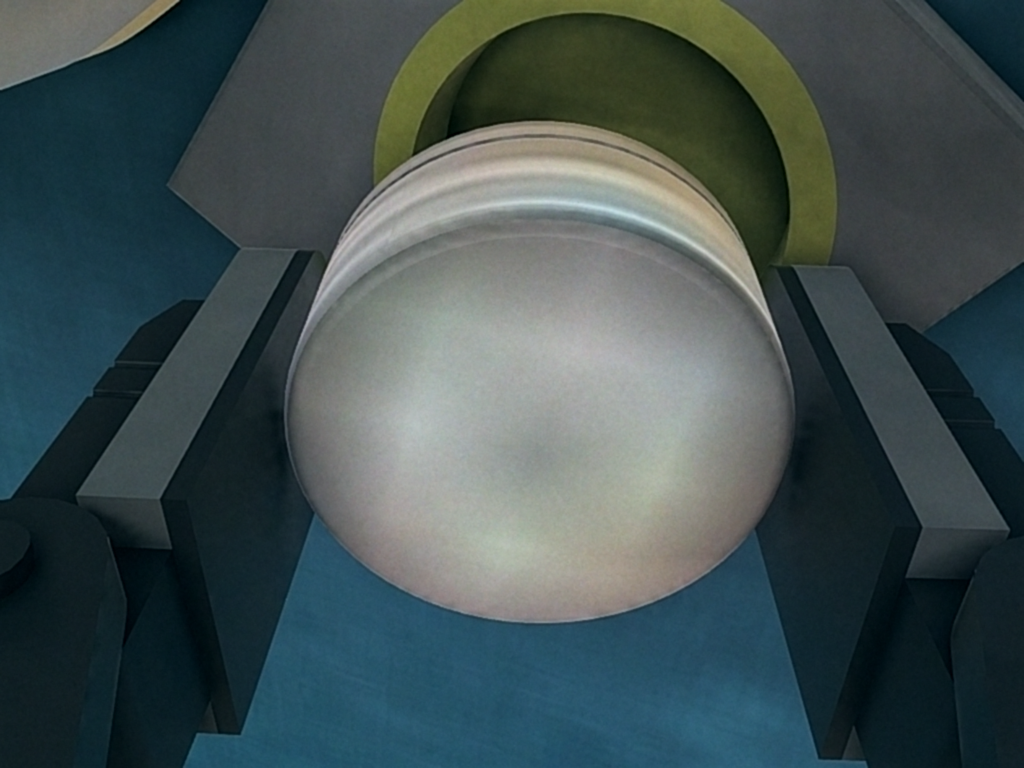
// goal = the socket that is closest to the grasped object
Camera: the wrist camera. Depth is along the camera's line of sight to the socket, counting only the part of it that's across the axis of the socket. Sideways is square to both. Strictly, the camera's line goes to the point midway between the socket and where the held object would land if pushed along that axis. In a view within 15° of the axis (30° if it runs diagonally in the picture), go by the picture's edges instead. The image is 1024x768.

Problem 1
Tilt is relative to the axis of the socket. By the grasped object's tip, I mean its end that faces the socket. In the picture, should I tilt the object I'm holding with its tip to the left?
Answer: No

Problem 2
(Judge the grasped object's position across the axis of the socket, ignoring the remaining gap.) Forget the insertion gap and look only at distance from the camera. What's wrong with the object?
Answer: Too far from the camera.
